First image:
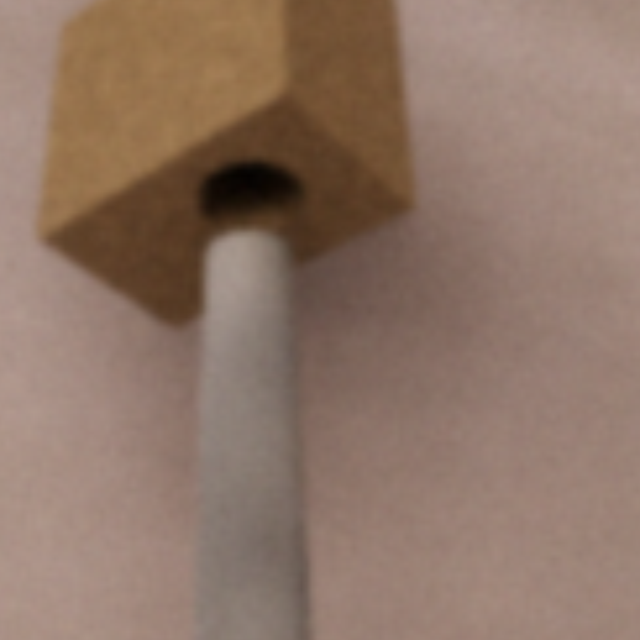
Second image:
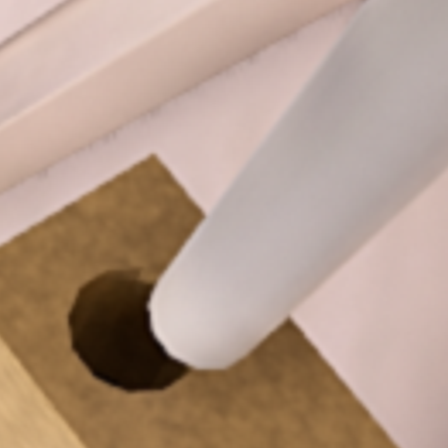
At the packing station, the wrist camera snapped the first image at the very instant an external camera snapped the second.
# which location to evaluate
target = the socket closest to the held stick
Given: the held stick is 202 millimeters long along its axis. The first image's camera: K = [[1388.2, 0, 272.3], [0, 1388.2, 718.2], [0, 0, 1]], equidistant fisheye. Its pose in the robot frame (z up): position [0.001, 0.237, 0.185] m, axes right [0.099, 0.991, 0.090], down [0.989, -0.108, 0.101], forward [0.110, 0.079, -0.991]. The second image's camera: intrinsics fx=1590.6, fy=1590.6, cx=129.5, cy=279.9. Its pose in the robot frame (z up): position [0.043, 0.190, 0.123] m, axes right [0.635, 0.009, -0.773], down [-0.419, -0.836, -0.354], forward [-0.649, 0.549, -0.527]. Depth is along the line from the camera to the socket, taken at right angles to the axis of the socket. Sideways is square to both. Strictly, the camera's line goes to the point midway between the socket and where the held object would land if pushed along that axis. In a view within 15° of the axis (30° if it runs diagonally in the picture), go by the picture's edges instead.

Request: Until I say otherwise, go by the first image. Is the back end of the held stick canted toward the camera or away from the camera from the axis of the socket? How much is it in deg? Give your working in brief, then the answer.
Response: Leading end at [250, 254]
30 mm back along its center line: [252, 558]
If it were straight, that would be at [250, 540]
The difference has a component of 19.9 px away from the camera
At about 5.74 px/mm, that's 19.9 / 5.74 = 3.5 mm
Its back end leans asin(3.5 / 30) = 7° that way, so its leading end points toward the camera
=> Away, 7 deg

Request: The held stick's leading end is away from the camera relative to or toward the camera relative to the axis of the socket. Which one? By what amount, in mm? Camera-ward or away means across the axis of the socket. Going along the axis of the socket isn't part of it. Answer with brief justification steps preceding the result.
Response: The first image: leading end at [250, 254], socket at [251, 198]
The second image: leading end at [202, 317], socket at [135, 328]
Let g be the gap along the axis, d the offset away from the first image's camera, and s the offset to the right in the first image
s ≈ -0.2 mm
In the first image it looks 5.2 mm out along the axis: 0.74 g + 0.68 d = 5.2
In the second image it looks 3.8 mm across the axis (right is positive): 0.91 d - 0.42 s = 3.8
Solving: g = 3.3 mm, d = 4.1 mm
=> Away, 4.1 mm

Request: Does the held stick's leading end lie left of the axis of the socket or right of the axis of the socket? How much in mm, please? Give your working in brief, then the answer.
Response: Leading end at [250, 254], socket at [251, 198]
Gap along the axis ≈ 3.3 mm
Pushed straight in, it lands at [250, 227]
Its miss has a component of 1.6 px left
Scale that way ≈ 10.96 px/mm
Offset = 1.6 / 10.96 = 0.1 mm
=> Left, 0.1 mm
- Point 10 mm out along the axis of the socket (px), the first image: [251, 282]
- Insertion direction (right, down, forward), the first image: [-0.01, -0.93, 0.36]
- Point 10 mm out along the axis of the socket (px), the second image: [168, 267]
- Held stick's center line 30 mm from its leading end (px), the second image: [403, 94]
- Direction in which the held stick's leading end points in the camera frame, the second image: [-0.32, 0.42, 0.85]
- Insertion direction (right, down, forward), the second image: [-0.21, 0.43, 0.88]
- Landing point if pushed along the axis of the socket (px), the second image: [190, 336]

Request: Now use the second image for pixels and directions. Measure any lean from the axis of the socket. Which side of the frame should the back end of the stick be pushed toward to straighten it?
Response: Left

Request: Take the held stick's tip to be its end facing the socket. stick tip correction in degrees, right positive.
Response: 6
